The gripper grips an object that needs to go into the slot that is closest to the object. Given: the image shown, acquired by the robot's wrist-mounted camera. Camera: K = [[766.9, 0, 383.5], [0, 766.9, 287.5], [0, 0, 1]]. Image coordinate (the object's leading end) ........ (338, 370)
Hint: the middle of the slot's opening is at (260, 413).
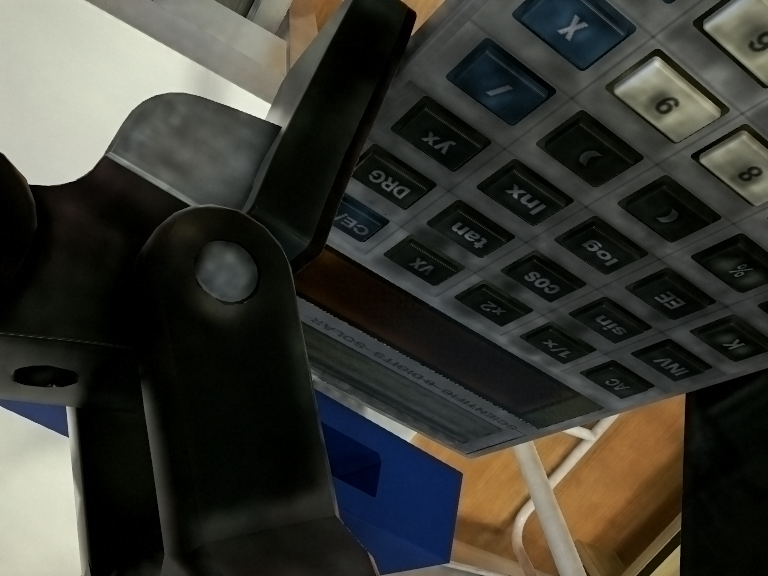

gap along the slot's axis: 31.1 mm
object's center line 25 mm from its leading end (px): (410, 330)
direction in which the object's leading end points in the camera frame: [-0.54, 0.36, 0.76]
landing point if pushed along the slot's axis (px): (259, 410)
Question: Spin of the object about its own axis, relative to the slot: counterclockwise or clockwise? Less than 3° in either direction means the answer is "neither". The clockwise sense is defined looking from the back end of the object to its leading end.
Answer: neither
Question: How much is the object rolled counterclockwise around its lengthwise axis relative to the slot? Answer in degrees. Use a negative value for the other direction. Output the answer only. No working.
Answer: 1
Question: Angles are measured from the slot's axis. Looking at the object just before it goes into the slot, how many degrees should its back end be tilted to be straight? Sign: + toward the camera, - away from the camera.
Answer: -6°
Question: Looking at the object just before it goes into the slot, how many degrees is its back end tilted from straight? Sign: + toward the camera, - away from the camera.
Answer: +6°
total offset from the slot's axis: 0.5 mm
